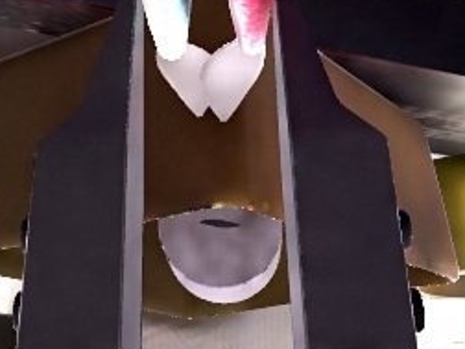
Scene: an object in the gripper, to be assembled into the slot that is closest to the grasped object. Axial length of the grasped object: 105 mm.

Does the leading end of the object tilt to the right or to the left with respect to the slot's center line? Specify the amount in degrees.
Left, 1°
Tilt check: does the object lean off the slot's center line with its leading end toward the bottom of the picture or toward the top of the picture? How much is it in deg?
Down, 1°
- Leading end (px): [211, 118]
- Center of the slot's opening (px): [219, 223]
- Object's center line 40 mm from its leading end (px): [205, 32]
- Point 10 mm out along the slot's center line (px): [218, 215]
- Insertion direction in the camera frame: [0.12, 0.50, 0.86]
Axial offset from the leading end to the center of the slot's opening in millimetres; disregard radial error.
Can't tell exactly from nearly end-on: roughly 82 to 109 mm. A look from the side would help.
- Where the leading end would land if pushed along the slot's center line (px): [227, 224]
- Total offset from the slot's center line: 2.4 mm
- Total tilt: 2°
